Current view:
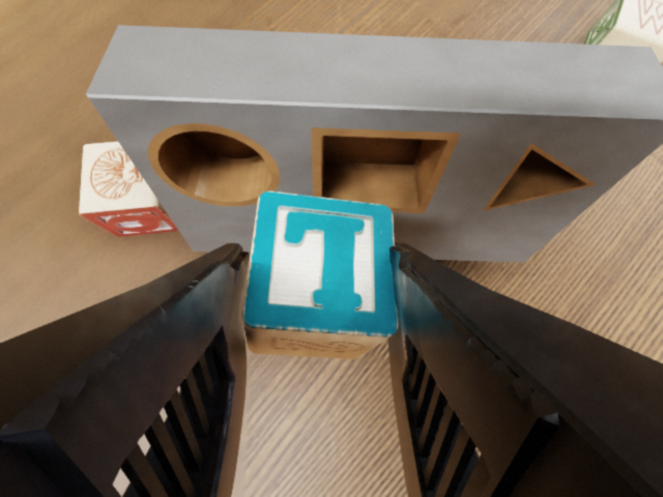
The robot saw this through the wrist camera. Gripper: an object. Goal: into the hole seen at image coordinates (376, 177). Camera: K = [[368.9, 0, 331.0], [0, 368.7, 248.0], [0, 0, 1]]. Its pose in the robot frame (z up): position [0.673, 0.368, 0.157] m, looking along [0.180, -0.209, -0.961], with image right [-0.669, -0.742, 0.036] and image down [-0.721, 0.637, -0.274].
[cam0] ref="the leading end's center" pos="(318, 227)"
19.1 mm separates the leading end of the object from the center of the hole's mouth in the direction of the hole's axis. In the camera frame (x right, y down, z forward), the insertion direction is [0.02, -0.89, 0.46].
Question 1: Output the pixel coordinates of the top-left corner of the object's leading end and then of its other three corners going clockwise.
(260, 188), (391, 204), (360, 256), (260, 246)

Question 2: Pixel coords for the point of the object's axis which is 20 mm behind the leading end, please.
(314, 302)

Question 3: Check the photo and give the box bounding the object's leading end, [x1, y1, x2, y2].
[260, 188, 391, 256]

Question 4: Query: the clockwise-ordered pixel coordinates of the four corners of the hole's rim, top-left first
(321, 135), (448, 140), (418, 208), (321, 205)

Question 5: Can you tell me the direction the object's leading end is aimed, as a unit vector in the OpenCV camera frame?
[0.03, -0.90, 0.43]

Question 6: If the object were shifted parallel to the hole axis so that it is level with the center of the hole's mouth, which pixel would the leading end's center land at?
(321, 169)

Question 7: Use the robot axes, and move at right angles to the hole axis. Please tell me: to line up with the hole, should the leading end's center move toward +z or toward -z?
-z

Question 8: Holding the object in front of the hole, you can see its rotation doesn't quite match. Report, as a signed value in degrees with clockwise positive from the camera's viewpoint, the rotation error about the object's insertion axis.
+8 degrees

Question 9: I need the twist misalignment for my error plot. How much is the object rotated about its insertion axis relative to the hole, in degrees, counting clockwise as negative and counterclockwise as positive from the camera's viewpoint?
-8°

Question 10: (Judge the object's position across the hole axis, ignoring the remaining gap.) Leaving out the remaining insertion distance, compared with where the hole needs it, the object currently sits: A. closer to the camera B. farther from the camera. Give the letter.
A

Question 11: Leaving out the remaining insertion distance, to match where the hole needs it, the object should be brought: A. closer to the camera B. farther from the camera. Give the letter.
B

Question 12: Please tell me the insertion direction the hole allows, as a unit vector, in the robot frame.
[0.71, -0.68, -0.20]

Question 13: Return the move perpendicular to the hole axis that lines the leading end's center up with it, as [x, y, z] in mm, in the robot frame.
[-11.4, -11.3, -2.0]

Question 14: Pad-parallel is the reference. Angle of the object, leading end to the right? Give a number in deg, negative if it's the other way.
2

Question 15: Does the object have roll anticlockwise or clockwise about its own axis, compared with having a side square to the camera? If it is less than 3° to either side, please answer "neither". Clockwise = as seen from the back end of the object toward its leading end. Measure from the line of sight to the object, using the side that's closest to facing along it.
clockwise

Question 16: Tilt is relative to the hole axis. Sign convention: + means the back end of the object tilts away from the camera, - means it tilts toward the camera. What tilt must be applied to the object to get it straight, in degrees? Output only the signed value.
-2

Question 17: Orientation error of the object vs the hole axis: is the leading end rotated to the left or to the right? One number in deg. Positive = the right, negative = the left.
0

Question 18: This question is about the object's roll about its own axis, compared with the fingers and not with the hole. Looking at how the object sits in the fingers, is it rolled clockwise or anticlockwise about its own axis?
clockwise
